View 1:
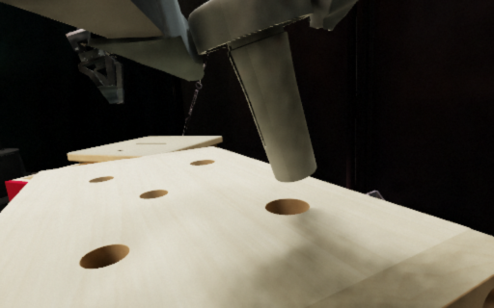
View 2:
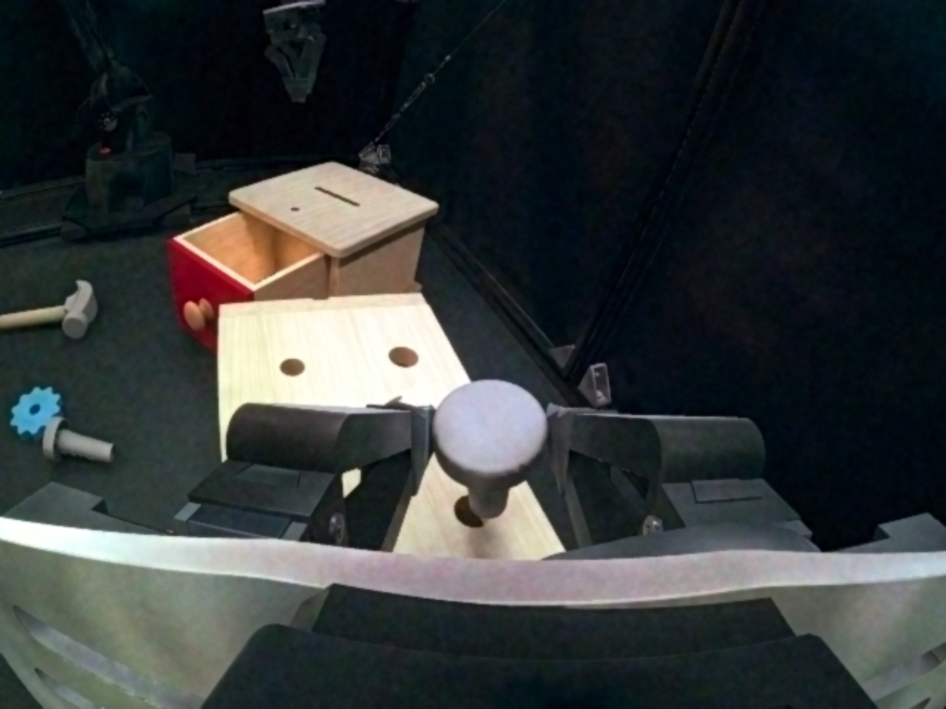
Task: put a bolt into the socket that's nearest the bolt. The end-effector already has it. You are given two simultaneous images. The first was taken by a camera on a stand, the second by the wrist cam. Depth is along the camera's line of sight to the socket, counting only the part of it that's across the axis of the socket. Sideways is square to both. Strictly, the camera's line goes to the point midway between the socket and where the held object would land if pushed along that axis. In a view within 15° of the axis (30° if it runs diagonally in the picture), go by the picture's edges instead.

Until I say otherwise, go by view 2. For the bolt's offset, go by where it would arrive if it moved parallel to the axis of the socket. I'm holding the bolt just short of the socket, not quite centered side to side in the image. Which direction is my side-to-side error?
Rightward.

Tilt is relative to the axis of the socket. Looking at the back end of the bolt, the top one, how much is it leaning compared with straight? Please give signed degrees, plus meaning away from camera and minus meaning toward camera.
-13°

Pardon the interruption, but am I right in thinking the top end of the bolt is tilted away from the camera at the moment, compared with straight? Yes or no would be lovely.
No

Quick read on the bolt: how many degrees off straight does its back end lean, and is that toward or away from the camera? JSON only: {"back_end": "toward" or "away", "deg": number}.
{"back_end": "toward", "deg": 13}

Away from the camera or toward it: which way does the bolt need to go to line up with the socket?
away

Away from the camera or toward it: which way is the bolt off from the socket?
toward

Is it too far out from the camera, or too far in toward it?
Too far in toward the camera, 1.8 mm.

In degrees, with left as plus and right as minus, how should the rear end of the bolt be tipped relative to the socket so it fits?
-11°
